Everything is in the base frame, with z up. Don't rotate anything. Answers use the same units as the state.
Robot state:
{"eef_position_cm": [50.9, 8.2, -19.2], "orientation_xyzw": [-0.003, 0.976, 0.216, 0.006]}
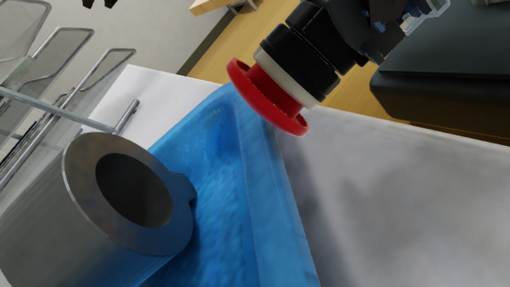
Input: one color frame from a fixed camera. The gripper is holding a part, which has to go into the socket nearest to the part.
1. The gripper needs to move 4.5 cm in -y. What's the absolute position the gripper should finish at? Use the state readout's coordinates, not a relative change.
[50.9, 3.7, -19.2]
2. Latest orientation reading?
[-0.003, 0.976, 0.216, 0.006]
